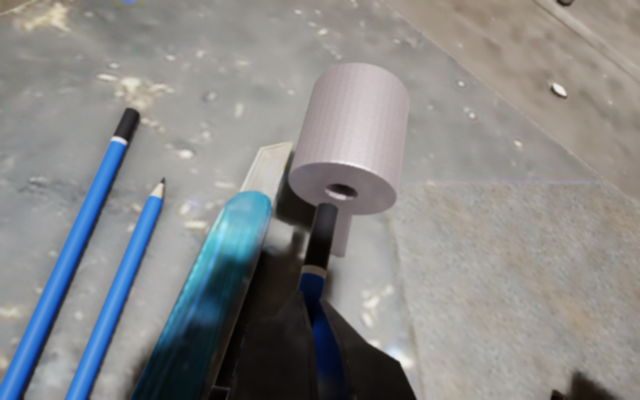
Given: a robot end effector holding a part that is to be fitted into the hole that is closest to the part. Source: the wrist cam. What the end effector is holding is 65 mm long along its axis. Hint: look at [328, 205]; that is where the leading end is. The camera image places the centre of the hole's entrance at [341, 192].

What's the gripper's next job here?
Tilt the part's tail end 8° further from the camera, pivoting on its leading end. Shift the part 3.2 mm to the right and 6.5 mm nearer to the camera. Then guide it straight in.
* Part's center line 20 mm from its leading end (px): [316, 259]
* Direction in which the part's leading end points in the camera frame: [0.20, -0.82, 0.53]
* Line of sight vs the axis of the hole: 63°
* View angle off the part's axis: 58°
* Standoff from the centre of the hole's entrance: 2.6 mm
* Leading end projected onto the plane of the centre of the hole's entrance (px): [330, 198]
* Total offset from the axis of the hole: 7.3 mm
